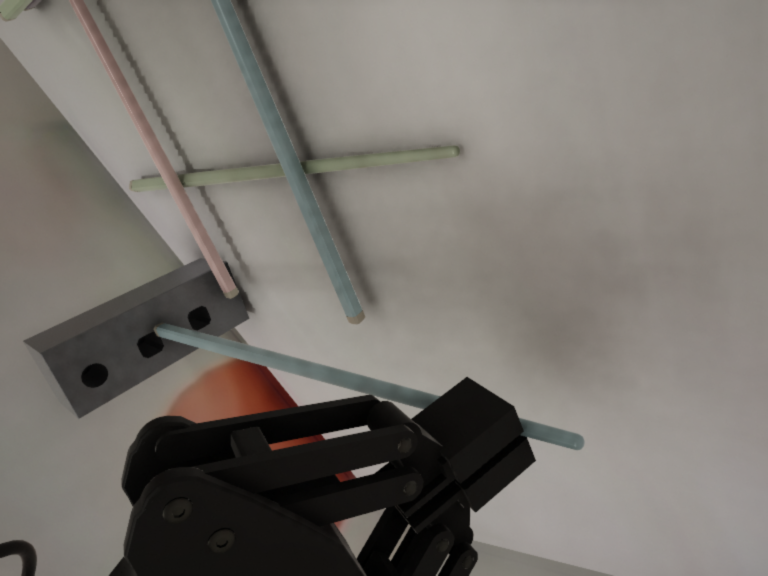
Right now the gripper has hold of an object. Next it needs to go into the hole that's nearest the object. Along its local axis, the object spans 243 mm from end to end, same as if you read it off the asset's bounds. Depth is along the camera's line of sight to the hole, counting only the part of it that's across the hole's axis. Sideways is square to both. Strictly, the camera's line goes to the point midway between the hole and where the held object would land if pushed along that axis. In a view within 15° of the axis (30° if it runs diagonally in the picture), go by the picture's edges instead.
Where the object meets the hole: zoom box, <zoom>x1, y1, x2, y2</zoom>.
<zoom>110, 280, 210, 380</zoom>
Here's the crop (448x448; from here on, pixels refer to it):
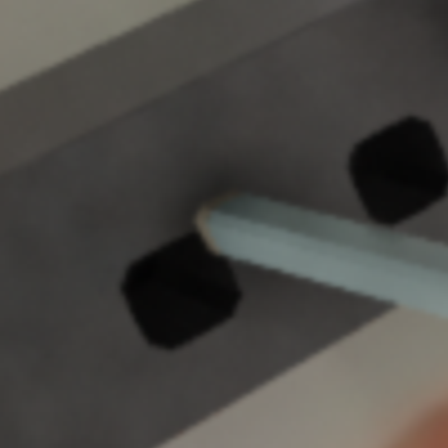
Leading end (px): [225, 221]
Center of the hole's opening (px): [182, 291]
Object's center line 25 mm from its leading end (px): [306, 243]
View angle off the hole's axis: 25°
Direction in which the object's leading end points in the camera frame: [-0.69, -0.04, 0.72]
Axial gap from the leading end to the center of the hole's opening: 1.0 mm
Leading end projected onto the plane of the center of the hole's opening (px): [222, 220]
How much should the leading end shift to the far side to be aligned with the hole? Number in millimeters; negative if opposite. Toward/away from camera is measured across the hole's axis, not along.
-0.5
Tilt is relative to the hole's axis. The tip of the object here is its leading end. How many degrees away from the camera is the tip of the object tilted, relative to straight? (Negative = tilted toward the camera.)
4°
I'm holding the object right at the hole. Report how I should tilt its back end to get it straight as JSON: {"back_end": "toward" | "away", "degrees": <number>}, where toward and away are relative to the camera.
{"back_end": "away", "degrees": 4}
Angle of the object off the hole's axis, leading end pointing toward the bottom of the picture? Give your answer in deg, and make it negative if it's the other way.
2
